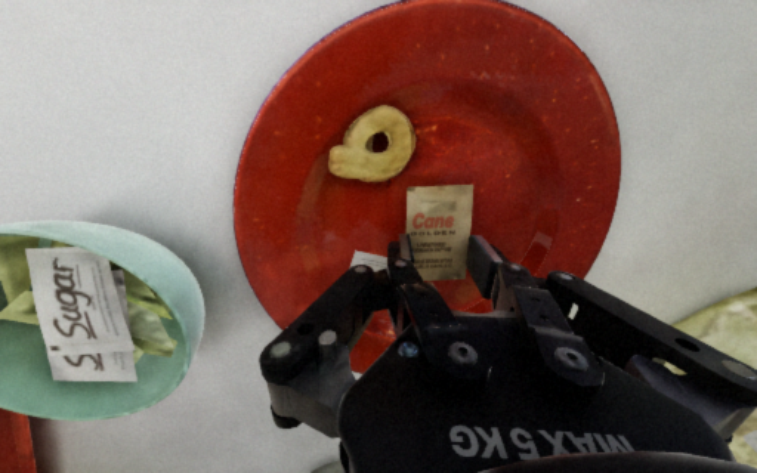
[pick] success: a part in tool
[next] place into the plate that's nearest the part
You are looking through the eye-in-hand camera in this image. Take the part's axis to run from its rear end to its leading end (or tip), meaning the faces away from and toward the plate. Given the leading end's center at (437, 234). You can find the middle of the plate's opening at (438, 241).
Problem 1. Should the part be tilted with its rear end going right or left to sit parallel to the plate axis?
Right
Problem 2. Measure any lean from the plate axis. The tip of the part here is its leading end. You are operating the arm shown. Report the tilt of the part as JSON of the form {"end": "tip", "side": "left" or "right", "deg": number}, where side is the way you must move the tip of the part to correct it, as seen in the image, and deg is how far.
{"end": "tip", "side": "left", "deg": 11}
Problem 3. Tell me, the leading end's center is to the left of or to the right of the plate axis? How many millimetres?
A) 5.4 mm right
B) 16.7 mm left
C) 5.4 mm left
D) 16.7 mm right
C
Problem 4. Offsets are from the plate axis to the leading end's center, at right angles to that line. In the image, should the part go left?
No
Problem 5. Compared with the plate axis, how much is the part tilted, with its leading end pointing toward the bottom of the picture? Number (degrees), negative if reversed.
9
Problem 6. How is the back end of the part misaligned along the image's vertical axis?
Tilted up
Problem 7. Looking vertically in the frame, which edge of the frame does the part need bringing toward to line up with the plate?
The bottom edge
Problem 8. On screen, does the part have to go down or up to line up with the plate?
Down
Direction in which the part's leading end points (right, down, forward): [0.06, -0.23, 0.97]
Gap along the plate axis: 9.5 mm
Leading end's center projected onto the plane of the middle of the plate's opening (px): (432, 229)
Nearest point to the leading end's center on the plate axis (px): (444, 246)
